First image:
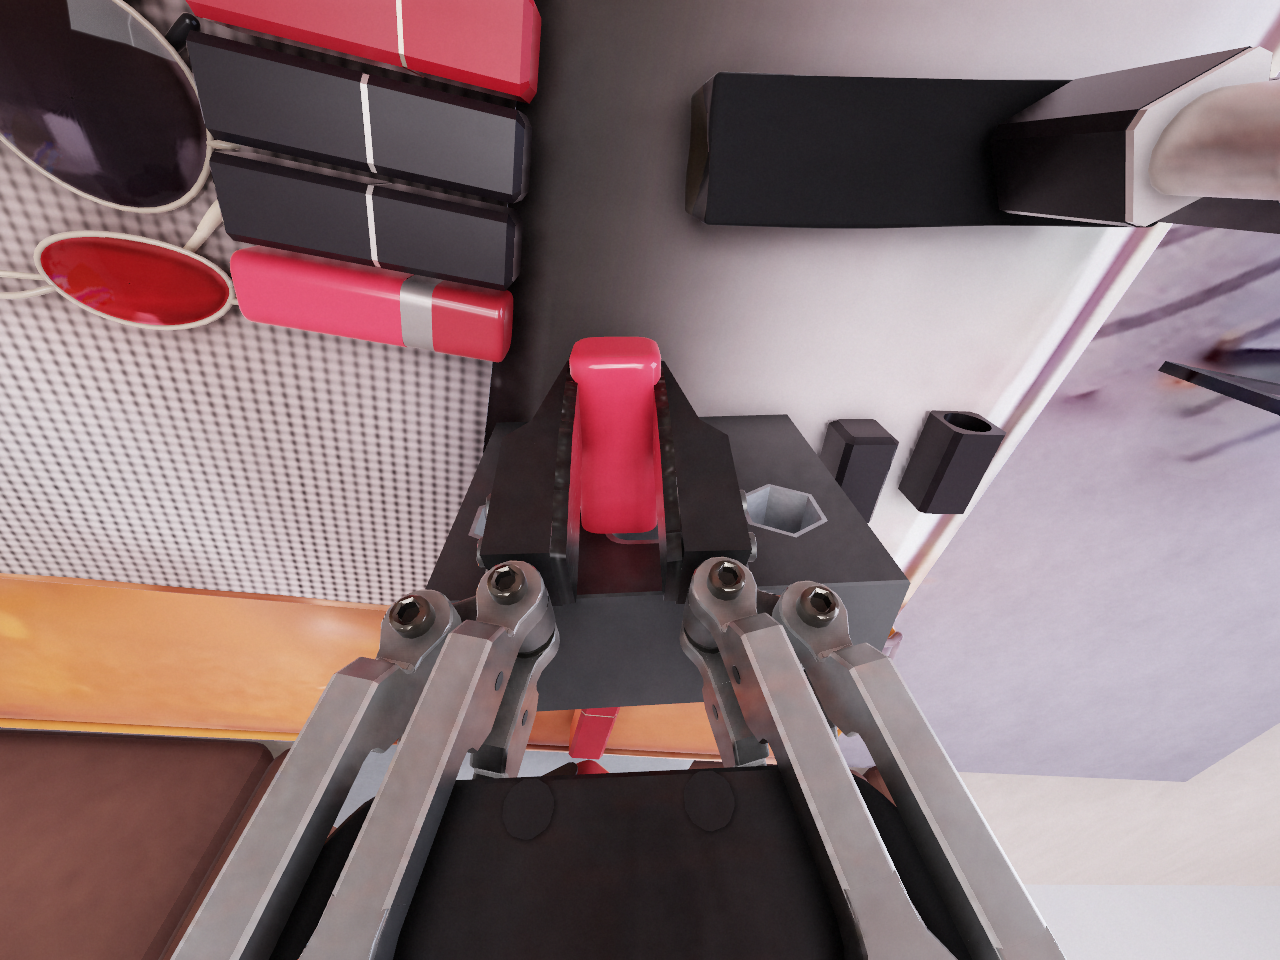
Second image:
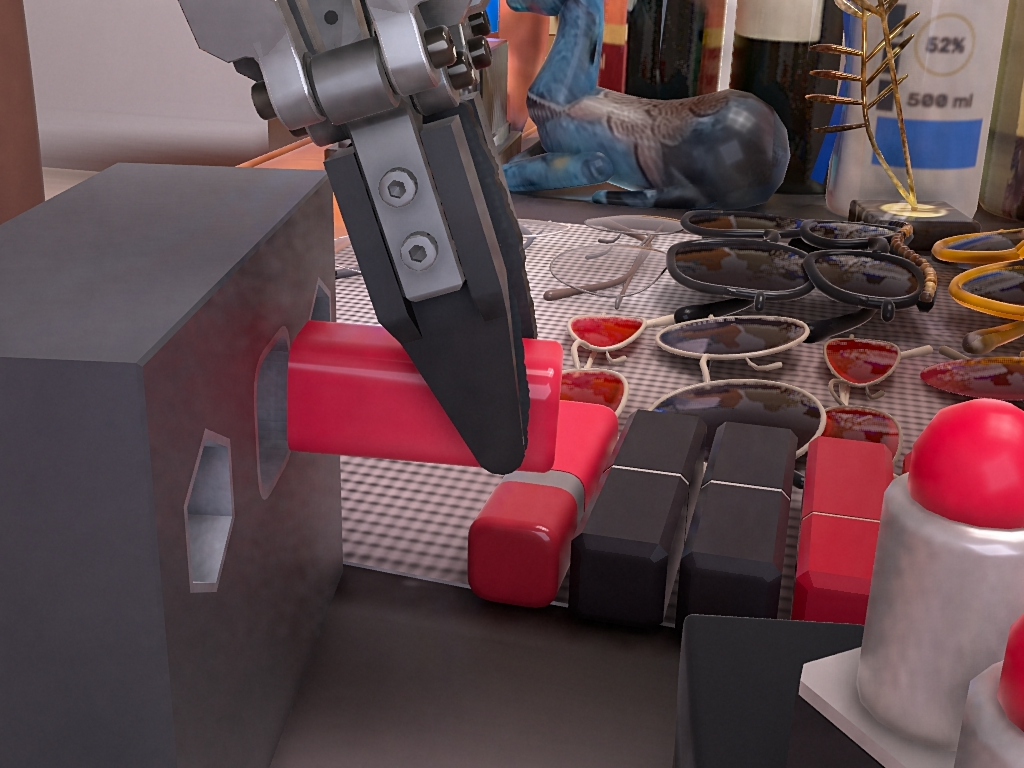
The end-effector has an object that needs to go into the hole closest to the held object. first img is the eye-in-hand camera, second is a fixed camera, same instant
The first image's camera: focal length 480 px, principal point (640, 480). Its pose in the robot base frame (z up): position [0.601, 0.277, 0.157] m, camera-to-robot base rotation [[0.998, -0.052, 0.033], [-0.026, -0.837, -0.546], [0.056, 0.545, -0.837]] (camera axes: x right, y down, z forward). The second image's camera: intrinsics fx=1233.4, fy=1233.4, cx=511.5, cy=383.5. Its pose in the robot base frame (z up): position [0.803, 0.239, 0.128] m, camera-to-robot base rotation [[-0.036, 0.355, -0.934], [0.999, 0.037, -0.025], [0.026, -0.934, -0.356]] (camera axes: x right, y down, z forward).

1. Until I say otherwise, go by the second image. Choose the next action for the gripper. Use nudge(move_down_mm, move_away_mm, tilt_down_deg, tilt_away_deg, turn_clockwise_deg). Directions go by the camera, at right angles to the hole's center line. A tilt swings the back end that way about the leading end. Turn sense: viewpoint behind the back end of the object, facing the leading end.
nudge(4.9, -7.2, -2, -1, -2)
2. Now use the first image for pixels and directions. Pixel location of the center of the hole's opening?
(649, 513)
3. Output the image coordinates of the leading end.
(619, 510)
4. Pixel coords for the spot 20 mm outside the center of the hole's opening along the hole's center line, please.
(650, 452)
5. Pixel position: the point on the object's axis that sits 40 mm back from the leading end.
(616, 371)
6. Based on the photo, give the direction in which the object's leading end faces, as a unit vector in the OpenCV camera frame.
[0.00, 0.86, 0.51]
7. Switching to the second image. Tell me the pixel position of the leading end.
(300, 384)
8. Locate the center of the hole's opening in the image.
(275, 411)
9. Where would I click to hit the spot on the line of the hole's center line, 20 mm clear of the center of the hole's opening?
(390, 416)
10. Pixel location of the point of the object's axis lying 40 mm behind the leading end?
(525, 403)
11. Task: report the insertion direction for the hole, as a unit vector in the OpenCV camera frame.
[-1.00, -0.04, 0.05]
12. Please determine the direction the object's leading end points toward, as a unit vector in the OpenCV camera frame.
[-1.00, -0.09, 0.04]
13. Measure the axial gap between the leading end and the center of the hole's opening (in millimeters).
2.7 mm
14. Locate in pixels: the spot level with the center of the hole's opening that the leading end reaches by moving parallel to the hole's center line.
(285, 383)
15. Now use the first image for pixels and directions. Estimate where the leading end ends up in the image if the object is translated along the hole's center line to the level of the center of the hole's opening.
(619, 518)
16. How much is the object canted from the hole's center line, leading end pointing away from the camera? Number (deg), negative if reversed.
-2.4
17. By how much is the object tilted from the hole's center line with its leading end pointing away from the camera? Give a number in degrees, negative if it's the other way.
-2.4
